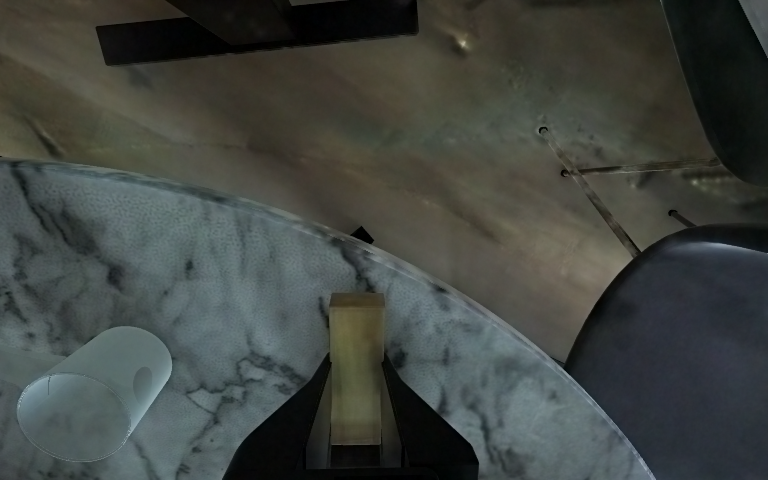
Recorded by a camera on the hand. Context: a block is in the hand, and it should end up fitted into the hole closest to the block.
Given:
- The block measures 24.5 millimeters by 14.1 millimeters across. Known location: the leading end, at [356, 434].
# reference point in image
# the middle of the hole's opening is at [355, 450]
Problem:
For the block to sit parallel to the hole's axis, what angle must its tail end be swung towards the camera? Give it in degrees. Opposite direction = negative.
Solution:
22
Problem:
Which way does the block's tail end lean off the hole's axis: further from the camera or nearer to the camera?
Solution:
Further
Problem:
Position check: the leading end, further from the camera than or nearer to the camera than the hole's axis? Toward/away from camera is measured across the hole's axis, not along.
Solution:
Further
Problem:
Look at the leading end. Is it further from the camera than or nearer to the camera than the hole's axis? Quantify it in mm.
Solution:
Further, 6 mm
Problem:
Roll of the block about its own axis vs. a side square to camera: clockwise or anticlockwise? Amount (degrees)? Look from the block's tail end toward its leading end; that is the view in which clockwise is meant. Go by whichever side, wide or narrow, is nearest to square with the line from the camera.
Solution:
Clockwise, 1°
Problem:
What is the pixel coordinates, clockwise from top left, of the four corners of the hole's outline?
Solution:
[330, 435], [380, 433], [381, 465], [328, 467]
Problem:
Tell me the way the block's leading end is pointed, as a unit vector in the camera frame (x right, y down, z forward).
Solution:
[-0.03, 0.95, 0.30]
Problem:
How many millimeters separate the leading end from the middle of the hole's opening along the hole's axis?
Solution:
4 mm
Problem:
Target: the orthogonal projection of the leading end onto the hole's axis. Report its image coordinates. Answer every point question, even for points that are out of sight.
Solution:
[355, 446]
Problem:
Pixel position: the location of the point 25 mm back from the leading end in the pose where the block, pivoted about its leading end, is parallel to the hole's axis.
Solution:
[356, 409]
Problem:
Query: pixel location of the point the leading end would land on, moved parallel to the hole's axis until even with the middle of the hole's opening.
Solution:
[356, 438]
